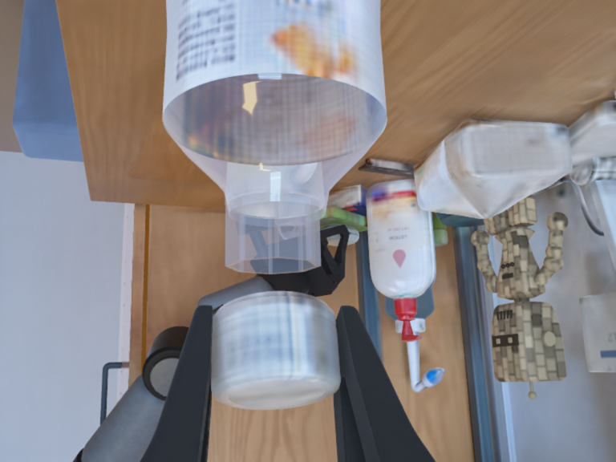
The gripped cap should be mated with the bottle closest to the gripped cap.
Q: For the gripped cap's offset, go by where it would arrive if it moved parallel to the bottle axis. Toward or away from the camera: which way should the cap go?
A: Away from the camera

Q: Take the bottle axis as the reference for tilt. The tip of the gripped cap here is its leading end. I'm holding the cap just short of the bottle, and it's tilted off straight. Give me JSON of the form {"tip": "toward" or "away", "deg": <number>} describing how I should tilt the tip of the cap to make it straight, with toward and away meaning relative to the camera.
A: {"tip": "toward", "deg": 17.1}

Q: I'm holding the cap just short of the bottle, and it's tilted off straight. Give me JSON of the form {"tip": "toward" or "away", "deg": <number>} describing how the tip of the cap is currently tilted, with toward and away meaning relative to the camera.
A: {"tip": "away", "deg": 17.1}

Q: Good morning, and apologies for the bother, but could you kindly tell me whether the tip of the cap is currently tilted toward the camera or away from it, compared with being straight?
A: Away

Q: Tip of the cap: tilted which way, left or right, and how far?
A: 2.4° to the left

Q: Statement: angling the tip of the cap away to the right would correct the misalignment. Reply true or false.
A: true

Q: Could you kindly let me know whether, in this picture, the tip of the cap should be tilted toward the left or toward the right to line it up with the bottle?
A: The tip should be tilted toward the right.
